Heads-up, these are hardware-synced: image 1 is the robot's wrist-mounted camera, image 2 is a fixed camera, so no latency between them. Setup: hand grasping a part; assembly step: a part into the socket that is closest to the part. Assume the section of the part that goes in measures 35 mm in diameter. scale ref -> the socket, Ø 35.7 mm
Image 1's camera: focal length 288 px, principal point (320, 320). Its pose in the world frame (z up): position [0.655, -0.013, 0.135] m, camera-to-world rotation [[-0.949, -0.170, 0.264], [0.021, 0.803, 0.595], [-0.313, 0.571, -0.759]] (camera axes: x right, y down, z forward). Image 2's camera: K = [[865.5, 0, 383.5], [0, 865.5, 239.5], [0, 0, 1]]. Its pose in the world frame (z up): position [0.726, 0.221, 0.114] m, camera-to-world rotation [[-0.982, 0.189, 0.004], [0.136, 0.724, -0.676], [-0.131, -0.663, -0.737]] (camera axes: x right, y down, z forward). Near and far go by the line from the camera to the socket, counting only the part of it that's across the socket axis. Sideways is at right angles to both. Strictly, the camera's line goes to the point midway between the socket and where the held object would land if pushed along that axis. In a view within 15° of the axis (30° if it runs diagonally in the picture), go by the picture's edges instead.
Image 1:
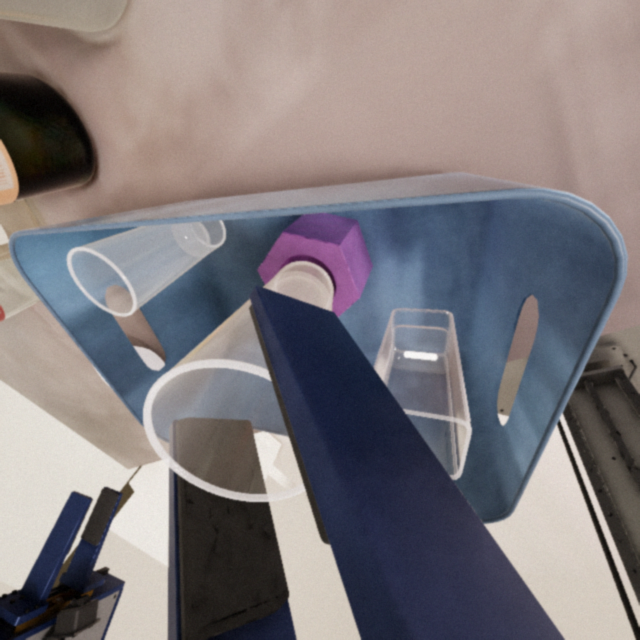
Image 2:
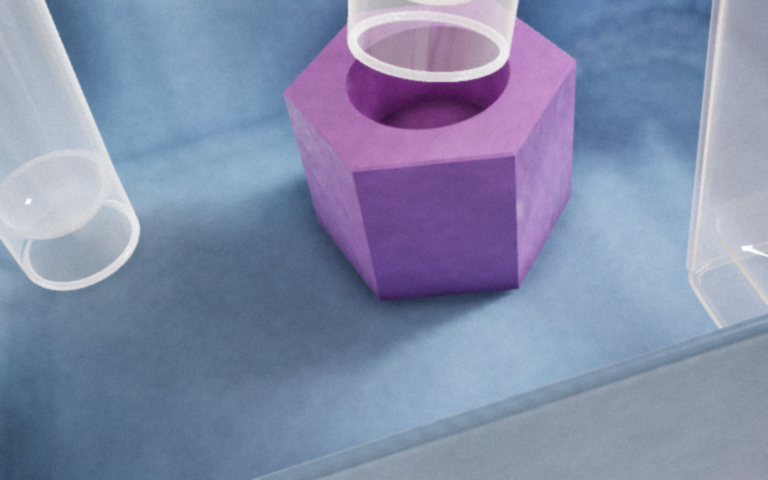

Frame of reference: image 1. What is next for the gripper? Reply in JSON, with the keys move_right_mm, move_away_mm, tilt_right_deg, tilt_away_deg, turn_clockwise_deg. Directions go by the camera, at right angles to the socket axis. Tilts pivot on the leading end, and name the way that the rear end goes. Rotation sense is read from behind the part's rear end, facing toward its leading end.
{"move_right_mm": -0.9, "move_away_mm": 0.1, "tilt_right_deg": -4, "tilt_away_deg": 16, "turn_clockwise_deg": 0}
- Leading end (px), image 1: (303, 290)
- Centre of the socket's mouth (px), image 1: (306, 283)
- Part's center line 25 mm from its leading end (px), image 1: (295, 308)
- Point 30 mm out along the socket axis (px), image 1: (285, 312)
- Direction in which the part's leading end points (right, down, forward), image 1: [0.11, -0.43, 0.89]
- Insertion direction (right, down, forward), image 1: [0.31, -0.57, 0.76]
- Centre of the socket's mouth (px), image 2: (427, 74)
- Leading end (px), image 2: (428, 49)
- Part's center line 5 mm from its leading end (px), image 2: (430, 26)
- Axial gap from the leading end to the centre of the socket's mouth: 6.8 mm
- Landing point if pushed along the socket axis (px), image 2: (430, 75)
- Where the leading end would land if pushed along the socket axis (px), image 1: (307, 284)
